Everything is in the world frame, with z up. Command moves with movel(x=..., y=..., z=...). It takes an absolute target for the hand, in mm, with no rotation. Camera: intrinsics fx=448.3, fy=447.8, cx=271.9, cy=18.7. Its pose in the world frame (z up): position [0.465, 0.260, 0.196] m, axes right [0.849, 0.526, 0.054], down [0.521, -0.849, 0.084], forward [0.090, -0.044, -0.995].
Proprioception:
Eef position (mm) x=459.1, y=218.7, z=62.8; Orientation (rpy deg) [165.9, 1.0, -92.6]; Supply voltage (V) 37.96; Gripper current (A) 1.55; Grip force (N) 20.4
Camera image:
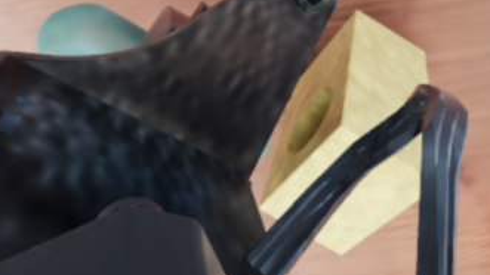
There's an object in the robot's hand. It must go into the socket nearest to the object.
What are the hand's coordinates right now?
x=459.1, y=218.7, z=62.8
